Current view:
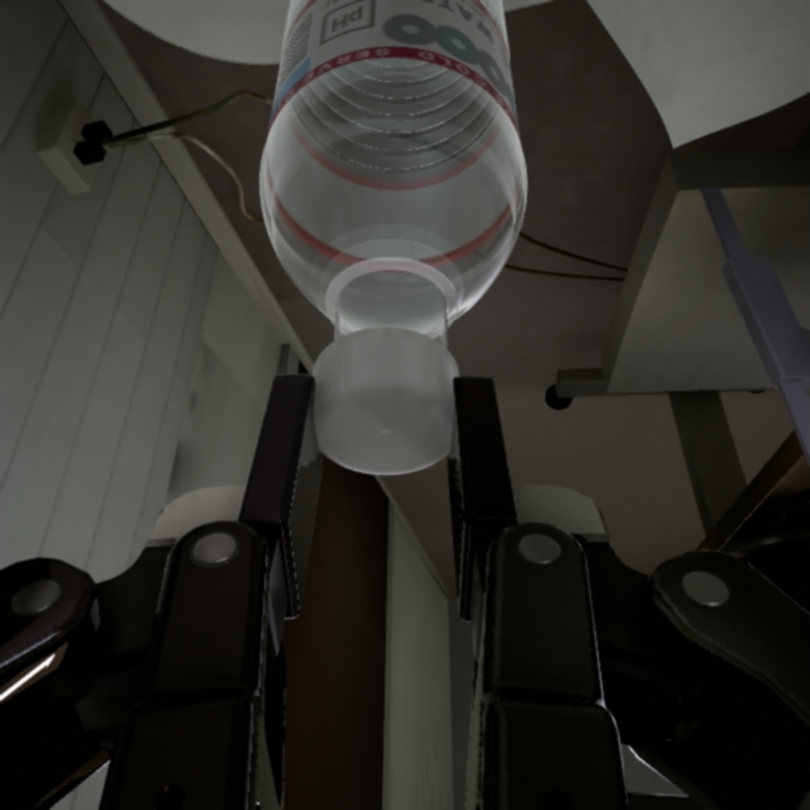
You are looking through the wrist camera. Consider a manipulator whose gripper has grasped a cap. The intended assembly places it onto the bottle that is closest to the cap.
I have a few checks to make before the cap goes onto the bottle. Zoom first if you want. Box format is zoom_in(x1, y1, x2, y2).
zoom_in(170, 120, 580, 530)
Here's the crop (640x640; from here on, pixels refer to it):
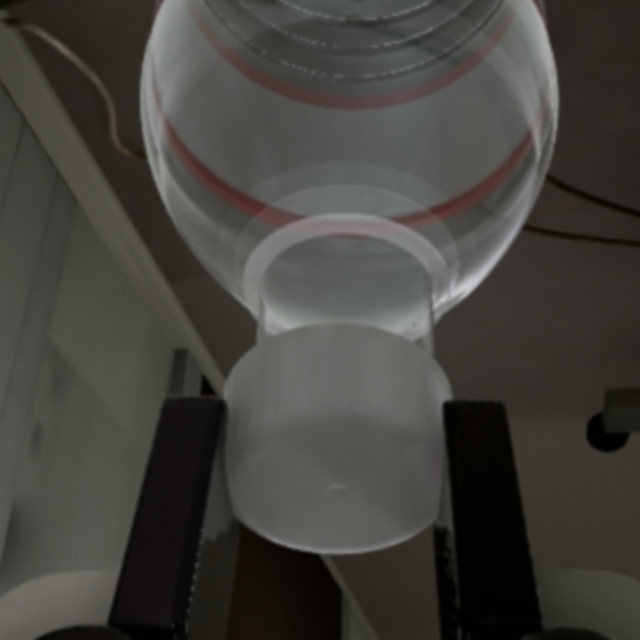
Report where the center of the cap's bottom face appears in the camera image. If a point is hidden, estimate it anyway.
(338, 406)
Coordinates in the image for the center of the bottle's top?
(346, 295)
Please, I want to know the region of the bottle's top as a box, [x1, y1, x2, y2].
[242, 219, 451, 359]
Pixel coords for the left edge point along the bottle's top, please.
(241, 292)
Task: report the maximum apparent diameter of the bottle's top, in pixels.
209
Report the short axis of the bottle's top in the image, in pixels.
138
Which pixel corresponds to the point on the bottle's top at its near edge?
(348, 219)
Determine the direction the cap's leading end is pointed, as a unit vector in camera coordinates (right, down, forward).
[-0.01, -0.77, 0.64]
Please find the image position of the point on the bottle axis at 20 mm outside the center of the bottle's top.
(343, 414)
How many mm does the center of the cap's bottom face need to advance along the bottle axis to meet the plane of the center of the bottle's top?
24 mm
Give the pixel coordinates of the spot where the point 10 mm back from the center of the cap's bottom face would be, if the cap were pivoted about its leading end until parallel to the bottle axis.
(336, 477)
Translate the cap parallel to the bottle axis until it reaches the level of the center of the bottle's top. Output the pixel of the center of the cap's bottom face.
(342, 259)
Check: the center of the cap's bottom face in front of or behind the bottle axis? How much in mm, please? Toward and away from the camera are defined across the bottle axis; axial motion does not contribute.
7 mm in front
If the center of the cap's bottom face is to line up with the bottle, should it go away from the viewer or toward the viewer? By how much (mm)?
7 mm away
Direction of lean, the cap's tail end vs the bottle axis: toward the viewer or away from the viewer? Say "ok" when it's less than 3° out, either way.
toward
